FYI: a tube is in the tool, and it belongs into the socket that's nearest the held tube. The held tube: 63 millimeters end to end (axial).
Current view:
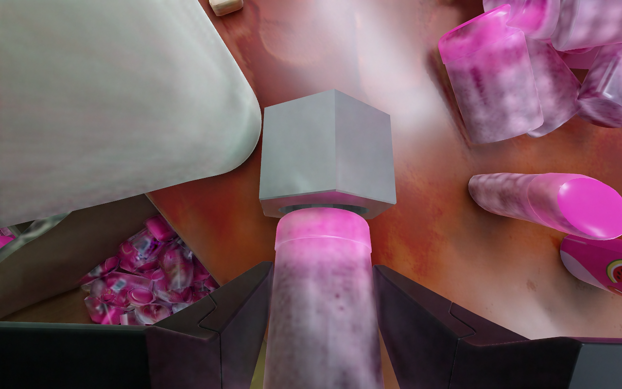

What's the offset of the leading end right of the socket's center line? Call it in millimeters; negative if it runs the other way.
-0.4
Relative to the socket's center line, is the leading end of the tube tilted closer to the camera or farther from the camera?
farther
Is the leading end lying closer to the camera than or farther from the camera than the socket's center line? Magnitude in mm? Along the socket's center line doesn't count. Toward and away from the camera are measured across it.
7.1 mm closer
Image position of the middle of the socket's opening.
(323, 210)
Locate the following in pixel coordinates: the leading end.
(322, 218)
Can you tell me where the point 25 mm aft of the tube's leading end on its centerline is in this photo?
(323, 277)
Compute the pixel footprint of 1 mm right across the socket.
2.2
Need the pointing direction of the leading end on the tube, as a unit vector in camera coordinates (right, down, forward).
[0.02, -0.80, 0.59]
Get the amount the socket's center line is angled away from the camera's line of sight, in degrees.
77
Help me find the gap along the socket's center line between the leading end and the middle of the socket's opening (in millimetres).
4.9
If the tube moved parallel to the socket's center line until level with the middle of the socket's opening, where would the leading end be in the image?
(322, 207)
